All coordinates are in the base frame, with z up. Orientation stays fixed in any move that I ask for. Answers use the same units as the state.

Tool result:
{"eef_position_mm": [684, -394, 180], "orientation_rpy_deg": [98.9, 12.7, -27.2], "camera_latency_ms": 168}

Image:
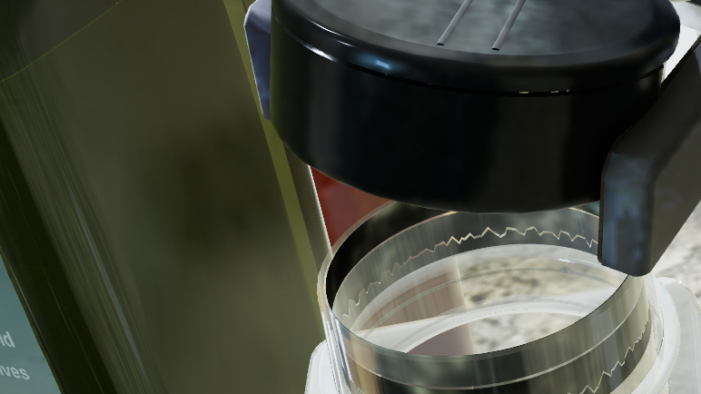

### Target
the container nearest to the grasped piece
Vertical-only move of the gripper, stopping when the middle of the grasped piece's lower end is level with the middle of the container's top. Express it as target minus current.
[0, 0, -17]
